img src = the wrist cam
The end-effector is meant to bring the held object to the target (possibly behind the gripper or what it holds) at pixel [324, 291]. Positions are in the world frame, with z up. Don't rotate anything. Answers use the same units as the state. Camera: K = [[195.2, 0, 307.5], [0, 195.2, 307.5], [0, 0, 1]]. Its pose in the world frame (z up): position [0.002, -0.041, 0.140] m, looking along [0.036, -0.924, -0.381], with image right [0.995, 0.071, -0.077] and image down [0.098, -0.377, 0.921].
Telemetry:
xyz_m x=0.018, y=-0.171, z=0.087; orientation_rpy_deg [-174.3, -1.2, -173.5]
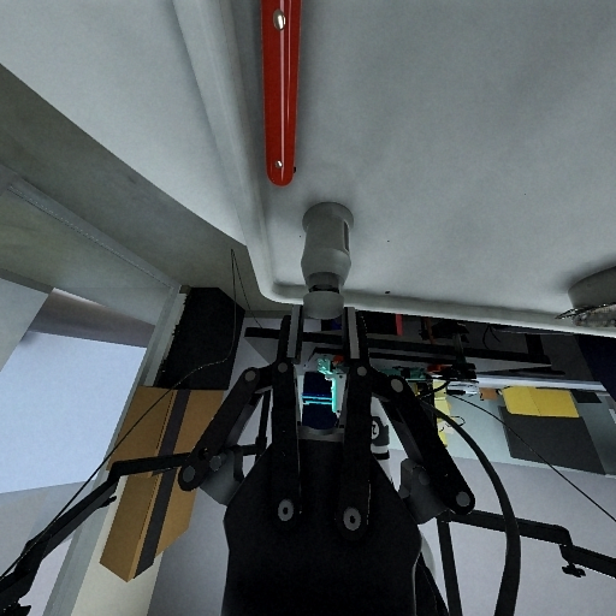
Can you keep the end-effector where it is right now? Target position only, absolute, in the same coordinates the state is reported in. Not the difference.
x=0.018, y=-0.171, z=0.087
